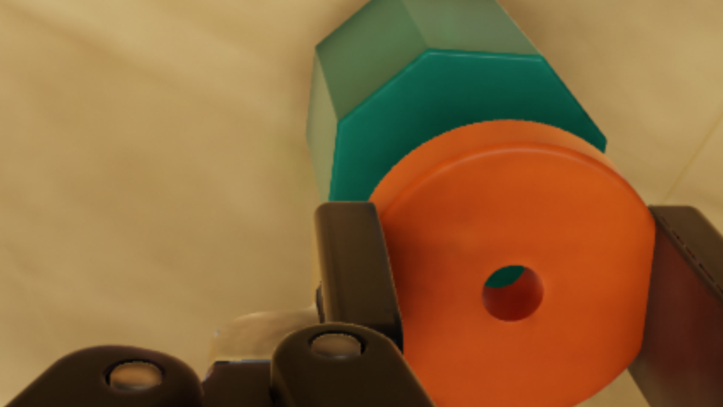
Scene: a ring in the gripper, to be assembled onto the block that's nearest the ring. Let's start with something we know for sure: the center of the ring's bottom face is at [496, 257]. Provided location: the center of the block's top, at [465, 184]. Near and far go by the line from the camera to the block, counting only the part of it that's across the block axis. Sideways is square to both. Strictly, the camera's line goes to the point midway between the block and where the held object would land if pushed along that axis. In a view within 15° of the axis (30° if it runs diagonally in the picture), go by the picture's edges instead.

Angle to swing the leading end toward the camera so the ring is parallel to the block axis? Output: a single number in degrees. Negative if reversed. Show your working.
Leading end at [496, 257]
10 mm back along its center line: [512, 291]
If it were straight, that would be at [514, 293]
The difference has a component of 2.4 px toward the camera
At about 7.41 px/mm, that's 2.4 / 7.41 = 0.3 mm
Its back end leans asin(0.3 / 10) = 2° that way, so its leading end points away from the camera
So: 2

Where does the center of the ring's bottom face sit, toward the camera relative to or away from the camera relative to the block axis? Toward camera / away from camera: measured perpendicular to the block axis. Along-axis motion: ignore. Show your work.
Leading end at [496, 257], block at [465, 184]
Gap along the axis ≈ 17.7 mm
Pushed straight on, it lands at [470, 203]
Its miss has a component of 19.7 px away from the camera
Scale that way ≈ 6.62 px/mm
Offset = 19.7 / 6.62 = 3.0 mm
So: away

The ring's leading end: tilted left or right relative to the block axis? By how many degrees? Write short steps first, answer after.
Leading end at [496, 257]
10 mm back along its center line: [512, 291]
If it were straight, that would be at [514, 293]
The difference has a component of 0.8 px left
At about 8.49 px/mm, that's 0.8 / 8.49 = 0.1 mm
Its back end leans asin(0.1 / 10) = 1° that way, so its leading end points right
So: 1° right
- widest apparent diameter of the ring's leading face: 297 px
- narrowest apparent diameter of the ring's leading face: 264 px
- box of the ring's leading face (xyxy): [351, 118, 643, 386]
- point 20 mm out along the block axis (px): [495, 244]
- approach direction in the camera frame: [-0.03, -0.37, 0.93]
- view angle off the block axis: 24°
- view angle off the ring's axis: 26°
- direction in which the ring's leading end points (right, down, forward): [-0.01, -0.35, 0.94]
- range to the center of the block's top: 18.9 cm
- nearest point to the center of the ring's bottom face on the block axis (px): [491, 236]
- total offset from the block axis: 3.0 mm
